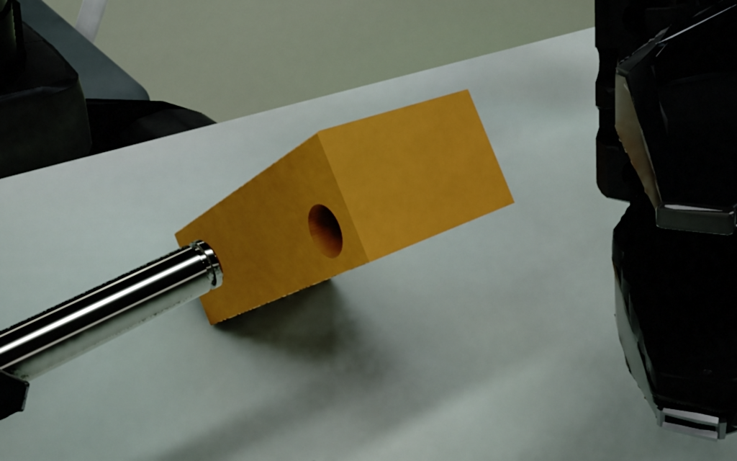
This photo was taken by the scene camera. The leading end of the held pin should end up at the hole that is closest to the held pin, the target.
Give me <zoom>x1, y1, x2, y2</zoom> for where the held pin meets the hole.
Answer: <zoom>40, 71, 430, 461</zoom>
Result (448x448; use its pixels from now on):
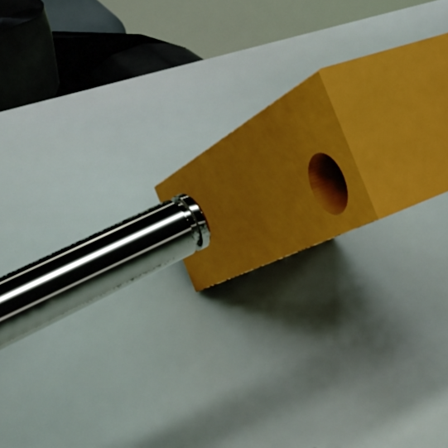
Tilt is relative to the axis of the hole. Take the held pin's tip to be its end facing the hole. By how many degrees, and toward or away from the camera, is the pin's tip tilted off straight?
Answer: 2 degrees, toward the camera.
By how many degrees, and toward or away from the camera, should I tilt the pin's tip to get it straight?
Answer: 2 degrees, away from the camera.
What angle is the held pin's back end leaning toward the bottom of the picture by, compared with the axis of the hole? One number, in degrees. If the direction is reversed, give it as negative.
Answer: +6
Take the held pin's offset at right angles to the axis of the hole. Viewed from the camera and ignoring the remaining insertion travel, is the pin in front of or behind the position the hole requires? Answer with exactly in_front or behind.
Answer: behind
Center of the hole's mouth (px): (327, 184)
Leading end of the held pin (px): (195, 219)
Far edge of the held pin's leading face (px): (185, 223)
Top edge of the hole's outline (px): (316, 153)
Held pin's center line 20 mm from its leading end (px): (106, 262)
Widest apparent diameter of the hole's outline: 65 px
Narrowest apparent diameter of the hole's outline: 35 px
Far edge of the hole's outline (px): (311, 189)
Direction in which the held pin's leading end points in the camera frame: [0.75, -0.39, 0.53]
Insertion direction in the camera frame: [0.77, -0.29, 0.57]
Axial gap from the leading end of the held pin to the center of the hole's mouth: 27.0 mm
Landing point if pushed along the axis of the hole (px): (302, 180)
